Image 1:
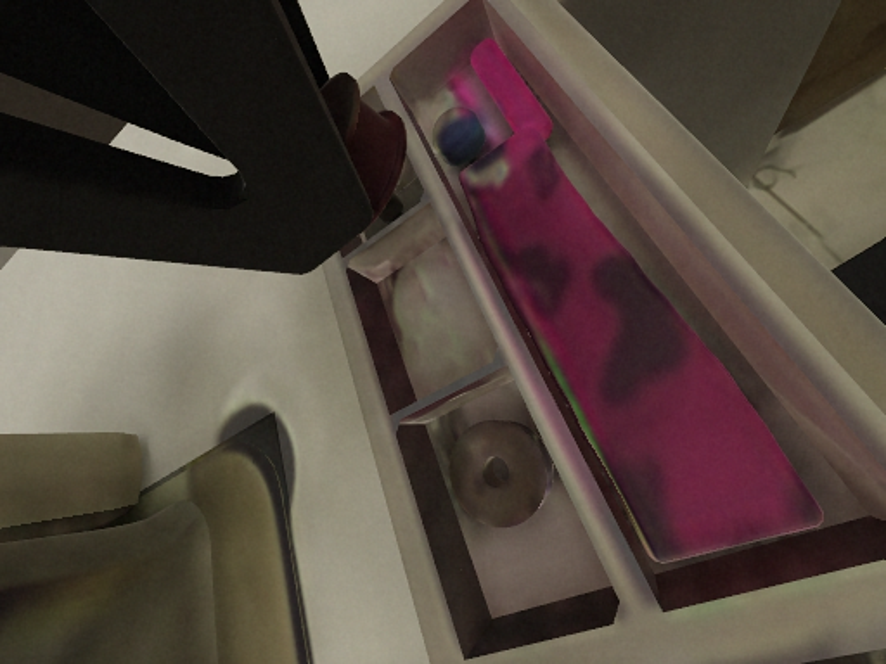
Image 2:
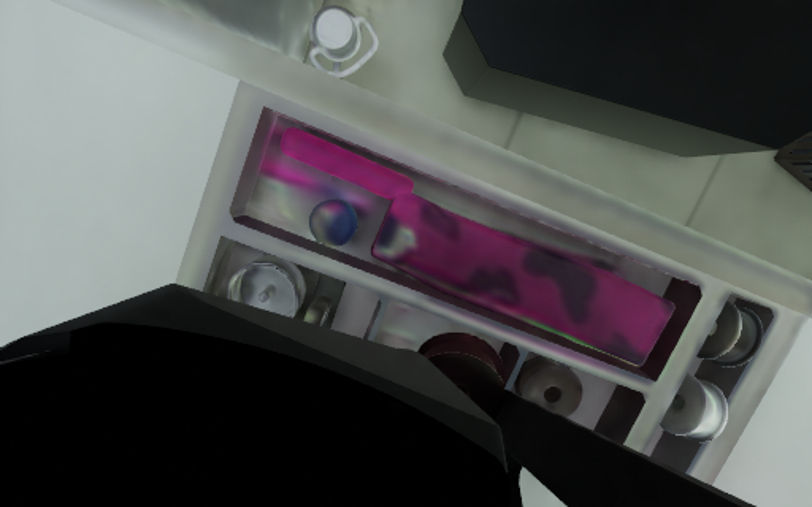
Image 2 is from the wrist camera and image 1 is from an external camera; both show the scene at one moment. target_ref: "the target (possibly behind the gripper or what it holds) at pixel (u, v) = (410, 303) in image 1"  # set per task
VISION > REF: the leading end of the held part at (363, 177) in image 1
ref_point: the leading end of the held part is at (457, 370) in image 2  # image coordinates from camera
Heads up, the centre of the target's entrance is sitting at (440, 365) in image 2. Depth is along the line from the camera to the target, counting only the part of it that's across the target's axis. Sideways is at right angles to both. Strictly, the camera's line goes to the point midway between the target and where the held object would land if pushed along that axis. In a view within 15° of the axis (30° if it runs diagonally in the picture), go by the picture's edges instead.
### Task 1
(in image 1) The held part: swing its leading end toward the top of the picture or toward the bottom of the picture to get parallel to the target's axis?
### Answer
down
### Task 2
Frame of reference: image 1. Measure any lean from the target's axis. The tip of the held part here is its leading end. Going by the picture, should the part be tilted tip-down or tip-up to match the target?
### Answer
tip-down
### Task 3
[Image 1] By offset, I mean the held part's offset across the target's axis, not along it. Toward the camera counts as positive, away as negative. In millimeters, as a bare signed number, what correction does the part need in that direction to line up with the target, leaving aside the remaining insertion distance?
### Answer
-1
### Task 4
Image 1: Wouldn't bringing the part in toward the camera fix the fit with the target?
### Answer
No
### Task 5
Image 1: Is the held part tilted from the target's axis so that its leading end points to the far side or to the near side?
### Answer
near side
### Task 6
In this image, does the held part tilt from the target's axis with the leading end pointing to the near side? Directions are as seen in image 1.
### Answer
yes
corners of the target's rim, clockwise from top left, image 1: (343, 264), (430, 201), (503, 356), (389, 416)
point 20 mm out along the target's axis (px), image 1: (355, 271)
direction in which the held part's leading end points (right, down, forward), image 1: [0.68, 0.21, 0.71]
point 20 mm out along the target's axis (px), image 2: (449, 400)
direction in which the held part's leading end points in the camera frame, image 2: [0.17, -0.35, 0.92]
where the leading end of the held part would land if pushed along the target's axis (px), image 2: (440, 324)
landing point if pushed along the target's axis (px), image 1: (447, 258)
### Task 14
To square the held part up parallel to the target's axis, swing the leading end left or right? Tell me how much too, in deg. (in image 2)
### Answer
15° left
